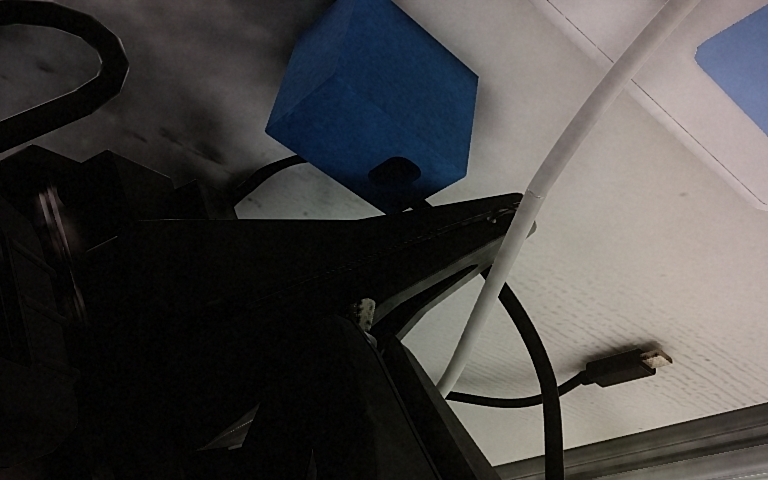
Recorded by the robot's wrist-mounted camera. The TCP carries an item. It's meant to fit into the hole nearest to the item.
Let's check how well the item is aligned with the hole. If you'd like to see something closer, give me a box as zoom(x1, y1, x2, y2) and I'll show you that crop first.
zoom(160, 40, 460, 340)
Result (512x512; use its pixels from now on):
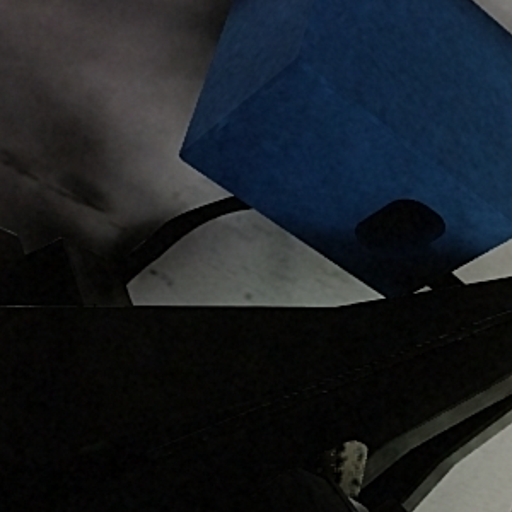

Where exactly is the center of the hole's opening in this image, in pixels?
(399, 230)

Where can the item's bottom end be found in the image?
(337, 454)

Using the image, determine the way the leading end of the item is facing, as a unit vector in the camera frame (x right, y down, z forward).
[0.17, -0.80, 0.57]

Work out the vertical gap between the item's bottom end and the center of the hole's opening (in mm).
32.4

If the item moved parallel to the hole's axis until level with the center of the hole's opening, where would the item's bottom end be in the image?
(387, 215)

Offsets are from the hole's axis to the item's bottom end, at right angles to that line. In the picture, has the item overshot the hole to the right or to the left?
It has overshot to the left.

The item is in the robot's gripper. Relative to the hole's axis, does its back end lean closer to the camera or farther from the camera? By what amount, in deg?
0°

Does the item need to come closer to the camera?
No.

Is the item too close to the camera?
Yes.

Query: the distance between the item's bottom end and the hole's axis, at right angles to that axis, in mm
2.7
